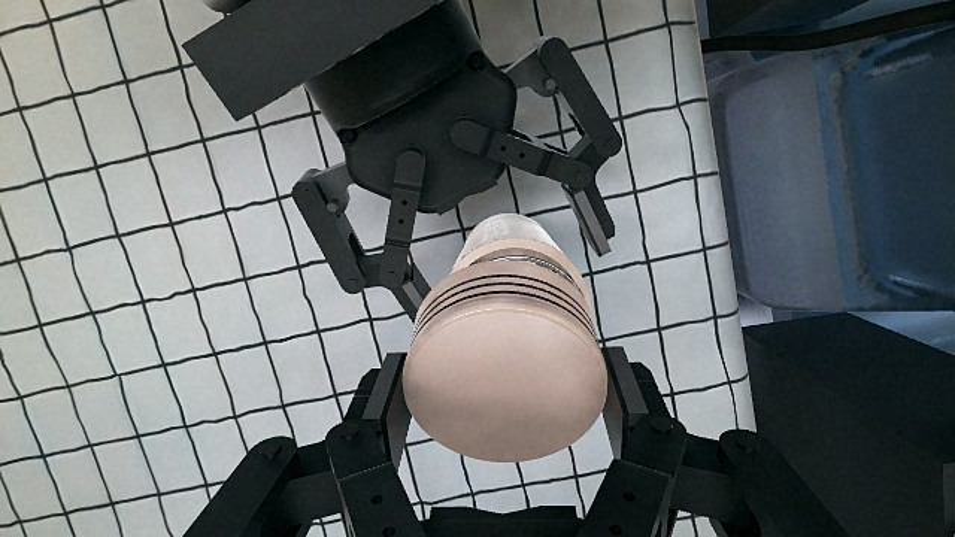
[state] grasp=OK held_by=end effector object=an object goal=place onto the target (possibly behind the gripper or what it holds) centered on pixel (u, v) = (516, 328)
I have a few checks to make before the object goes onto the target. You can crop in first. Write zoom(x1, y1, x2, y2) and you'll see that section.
zoom(340, 200, 660, 520)
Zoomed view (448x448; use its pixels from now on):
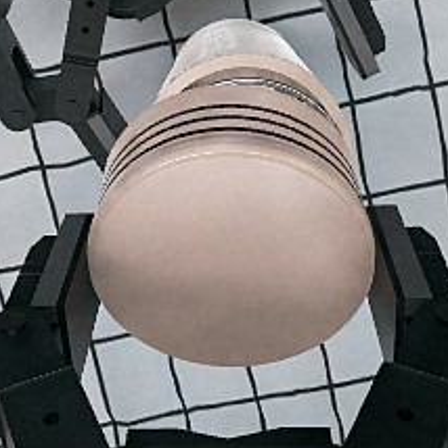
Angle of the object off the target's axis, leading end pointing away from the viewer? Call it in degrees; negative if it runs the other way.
-19
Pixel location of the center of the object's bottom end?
(230, 195)
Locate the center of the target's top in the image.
(247, 179)
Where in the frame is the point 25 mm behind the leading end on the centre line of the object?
(230, 263)
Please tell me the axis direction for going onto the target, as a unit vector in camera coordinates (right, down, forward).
[0.04, -0.17, 0.98]
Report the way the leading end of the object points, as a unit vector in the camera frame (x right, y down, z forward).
[0.04, -0.49, 0.87]
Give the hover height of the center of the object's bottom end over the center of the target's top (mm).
13 mm
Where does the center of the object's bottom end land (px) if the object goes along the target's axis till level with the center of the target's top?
(229, 180)
